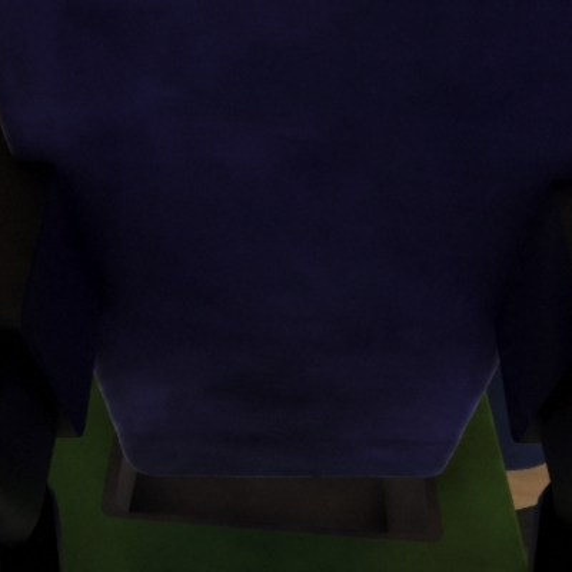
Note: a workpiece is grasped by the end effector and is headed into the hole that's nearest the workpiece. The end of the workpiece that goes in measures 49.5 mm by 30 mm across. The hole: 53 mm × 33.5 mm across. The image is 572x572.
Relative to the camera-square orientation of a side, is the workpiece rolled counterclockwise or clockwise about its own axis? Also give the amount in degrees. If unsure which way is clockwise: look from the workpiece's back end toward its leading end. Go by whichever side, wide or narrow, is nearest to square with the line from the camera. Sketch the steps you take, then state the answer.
Across its leading end, its midline runs from [151, 395] to [423, 399]
Square to the camera, that would run from [152, 391] to [423, 402]
So it's rolled about 2° counterclockwise
Answer: Counterclockwise, 2°
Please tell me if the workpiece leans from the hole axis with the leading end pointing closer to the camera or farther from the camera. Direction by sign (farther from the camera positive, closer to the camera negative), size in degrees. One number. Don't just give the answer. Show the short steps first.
If it were straight, the workpiece would be seen about 42° from end-on
It's seen about 27° from end-on
Its back end leans 42 - 27 = 15° closer to the camera, so its leading end points farther from the camera
Answer: +15
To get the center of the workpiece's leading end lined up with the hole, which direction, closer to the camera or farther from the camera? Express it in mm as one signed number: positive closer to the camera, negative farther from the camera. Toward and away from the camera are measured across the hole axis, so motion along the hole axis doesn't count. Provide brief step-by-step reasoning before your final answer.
Leading end at [289, 397], hole at [277, 442]
Gap along the axis ≈ 14.5 mm
Pushed straight in, it lands at [278, 451]
Its miss has a component of 8.4 px closer to the camera
Scale that way ≈ 4.44 px/mm
Offset = 8.4 / 4.44 = 1.9 mm
Answer: -1.9
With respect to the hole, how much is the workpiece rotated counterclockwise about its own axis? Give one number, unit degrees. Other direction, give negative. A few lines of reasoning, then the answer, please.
Across its leading end, its midline runs from [151, 395] to [423, 399]
Matched to the hole, that would run from [152, 392] to [423, 401]
So it's rolled about 1° counterclockwise
Answer: +1
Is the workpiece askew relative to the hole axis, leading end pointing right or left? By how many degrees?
Right, 4°
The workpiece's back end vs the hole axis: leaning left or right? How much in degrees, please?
Left, 4°
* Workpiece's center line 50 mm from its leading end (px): [299, 195]
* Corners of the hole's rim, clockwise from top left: [143, 361], [410, 387], [431, 535], [110, 511]
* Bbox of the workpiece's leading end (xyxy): [140, 320, 431, 481]
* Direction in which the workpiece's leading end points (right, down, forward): [-0.07, 0.58, 0.81]
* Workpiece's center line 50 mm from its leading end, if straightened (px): [343, 132]
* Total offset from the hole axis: 1.9 mm
